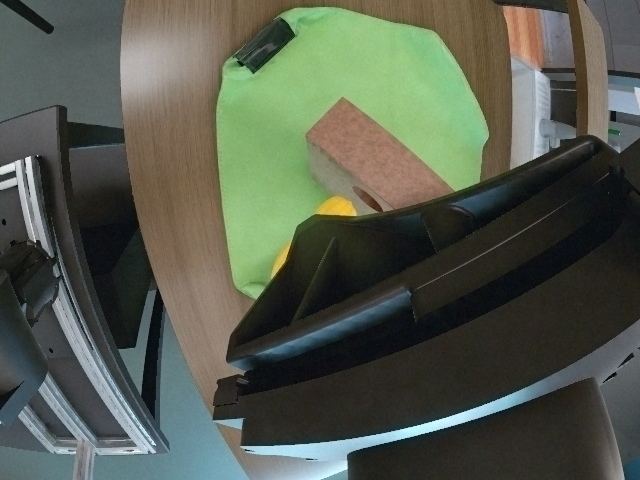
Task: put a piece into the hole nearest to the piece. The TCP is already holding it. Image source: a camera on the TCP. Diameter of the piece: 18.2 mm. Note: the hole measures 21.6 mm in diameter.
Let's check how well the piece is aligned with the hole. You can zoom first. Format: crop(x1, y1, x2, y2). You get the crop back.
crop(310, 140, 410, 240)
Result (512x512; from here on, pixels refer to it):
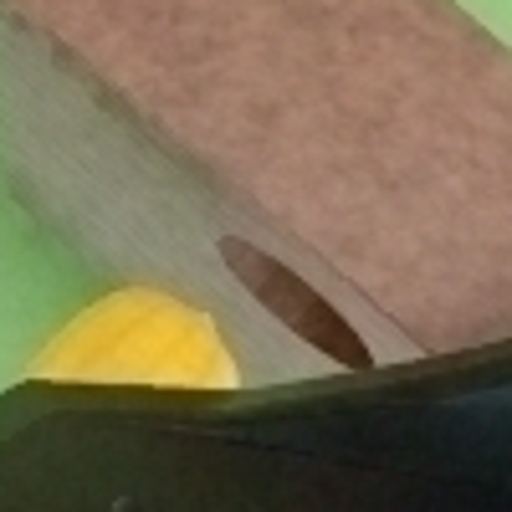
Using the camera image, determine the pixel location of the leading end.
[207, 313]
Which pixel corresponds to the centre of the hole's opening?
[294, 304]
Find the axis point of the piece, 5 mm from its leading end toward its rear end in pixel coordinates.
[172, 350]
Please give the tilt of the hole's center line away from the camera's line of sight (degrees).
77
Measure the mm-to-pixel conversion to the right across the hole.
9.6
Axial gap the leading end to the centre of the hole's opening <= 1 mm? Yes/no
no
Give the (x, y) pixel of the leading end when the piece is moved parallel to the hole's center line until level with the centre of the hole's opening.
[267, 244]
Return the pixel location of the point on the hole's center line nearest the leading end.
[239, 368]
